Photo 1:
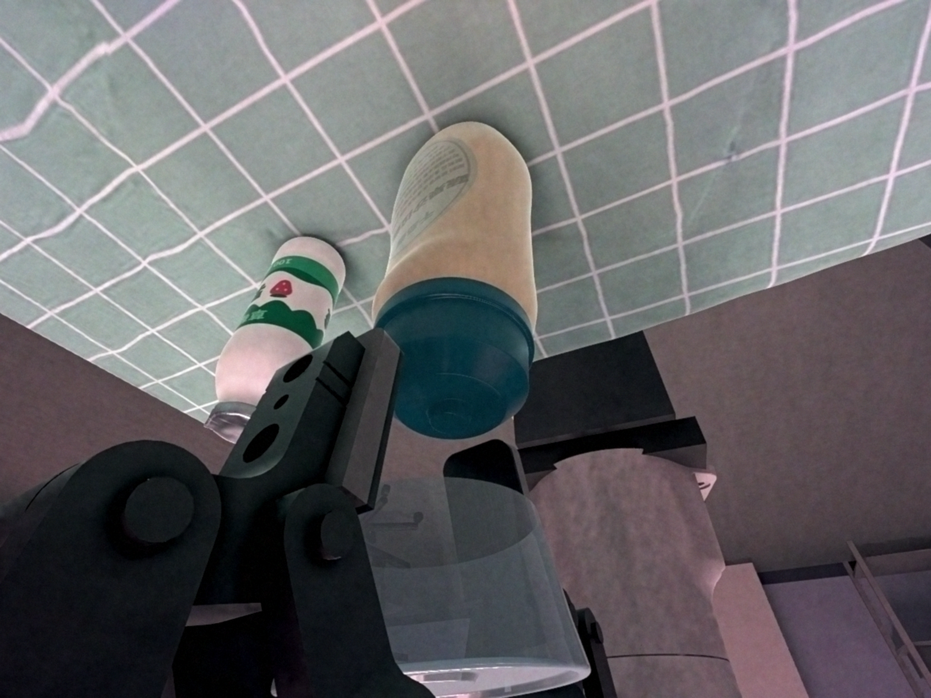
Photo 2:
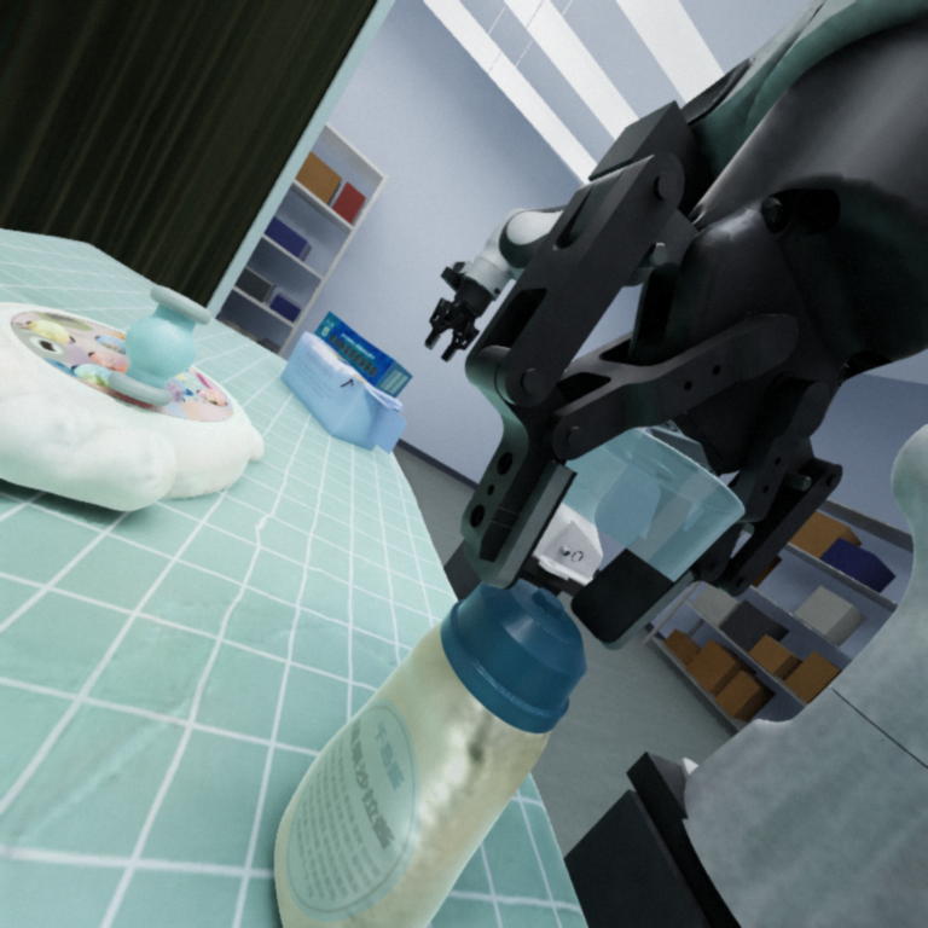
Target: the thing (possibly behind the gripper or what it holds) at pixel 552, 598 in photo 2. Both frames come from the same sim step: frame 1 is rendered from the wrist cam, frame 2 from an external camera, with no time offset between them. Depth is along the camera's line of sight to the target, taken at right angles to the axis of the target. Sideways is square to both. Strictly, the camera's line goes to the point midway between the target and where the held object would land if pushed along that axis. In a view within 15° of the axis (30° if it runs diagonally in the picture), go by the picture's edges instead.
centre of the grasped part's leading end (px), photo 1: (423, 531)
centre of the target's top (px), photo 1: (449, 424)
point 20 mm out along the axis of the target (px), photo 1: (446, 499)
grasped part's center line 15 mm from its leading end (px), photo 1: (425, 614)
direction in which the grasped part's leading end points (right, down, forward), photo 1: [-0.08, -0.72, 0.69]
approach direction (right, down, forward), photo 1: [0.01, -0.73, 0.68]
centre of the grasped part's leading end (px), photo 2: (601, 530)
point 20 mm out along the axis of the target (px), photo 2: (590, 551)
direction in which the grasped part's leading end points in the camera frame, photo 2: [-0.58, 0.81, 0.06]
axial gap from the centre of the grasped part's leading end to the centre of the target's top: 28 mm
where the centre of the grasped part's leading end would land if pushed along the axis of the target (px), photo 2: (546, 598)
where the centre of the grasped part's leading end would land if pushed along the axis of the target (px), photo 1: (432, 417)
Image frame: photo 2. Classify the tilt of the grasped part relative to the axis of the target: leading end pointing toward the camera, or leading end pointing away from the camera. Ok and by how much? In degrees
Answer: 5 deg toward
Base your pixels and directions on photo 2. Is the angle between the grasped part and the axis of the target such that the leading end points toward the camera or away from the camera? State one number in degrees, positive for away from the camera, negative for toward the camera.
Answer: -5
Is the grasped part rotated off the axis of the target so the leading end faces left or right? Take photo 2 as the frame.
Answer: right
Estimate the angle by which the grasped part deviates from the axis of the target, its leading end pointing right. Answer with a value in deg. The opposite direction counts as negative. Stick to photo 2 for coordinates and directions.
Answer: 2
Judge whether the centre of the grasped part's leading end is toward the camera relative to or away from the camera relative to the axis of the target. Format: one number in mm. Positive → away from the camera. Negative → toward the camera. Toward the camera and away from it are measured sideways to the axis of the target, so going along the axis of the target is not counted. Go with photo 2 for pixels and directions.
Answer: -5
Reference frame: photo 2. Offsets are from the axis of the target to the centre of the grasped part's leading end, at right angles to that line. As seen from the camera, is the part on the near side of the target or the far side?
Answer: near
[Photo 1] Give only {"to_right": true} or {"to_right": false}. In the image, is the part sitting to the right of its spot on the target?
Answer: {"to_right": false}
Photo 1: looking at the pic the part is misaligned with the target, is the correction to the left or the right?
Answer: to the right
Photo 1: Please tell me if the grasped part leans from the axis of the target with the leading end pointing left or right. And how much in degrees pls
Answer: 5 deg left
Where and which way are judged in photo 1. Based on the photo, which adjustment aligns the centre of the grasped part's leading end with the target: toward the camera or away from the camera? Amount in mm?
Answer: 3 mm away
